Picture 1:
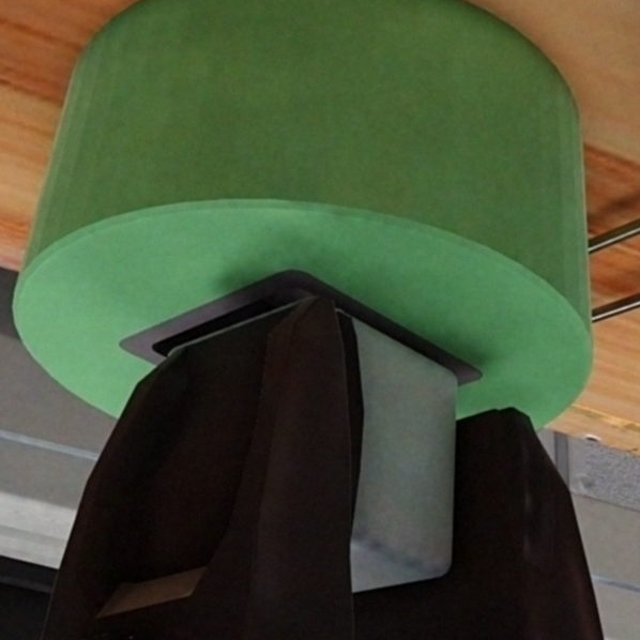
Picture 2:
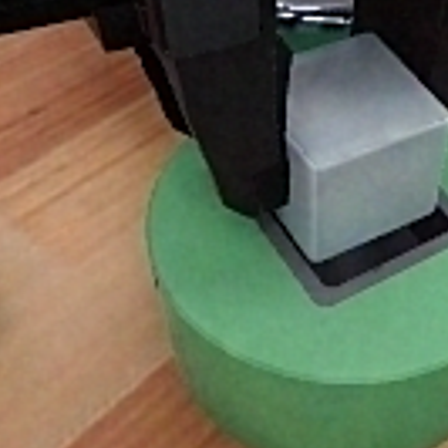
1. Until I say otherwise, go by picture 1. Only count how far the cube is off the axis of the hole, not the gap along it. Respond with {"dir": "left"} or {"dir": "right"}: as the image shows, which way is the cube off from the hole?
{"dir": "right"}
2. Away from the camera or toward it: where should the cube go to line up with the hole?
Away from it
